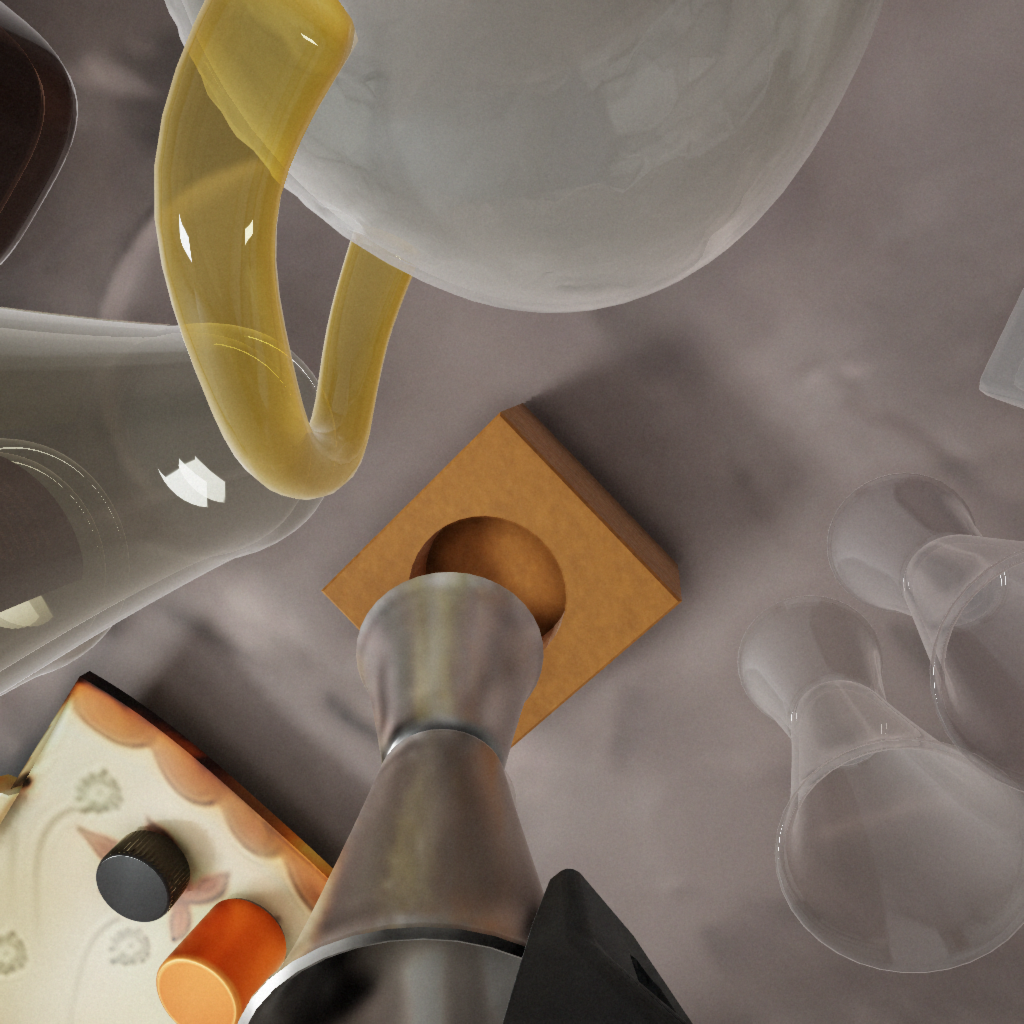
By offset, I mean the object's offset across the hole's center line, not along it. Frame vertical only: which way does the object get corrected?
Toward the bottom
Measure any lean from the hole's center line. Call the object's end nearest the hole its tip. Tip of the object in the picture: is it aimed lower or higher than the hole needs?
higher
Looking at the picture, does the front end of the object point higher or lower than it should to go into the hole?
higher
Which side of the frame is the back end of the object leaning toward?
Right
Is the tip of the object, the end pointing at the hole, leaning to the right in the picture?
No
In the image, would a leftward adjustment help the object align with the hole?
Yes
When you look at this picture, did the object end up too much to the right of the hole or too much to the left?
right
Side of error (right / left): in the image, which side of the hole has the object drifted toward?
Right
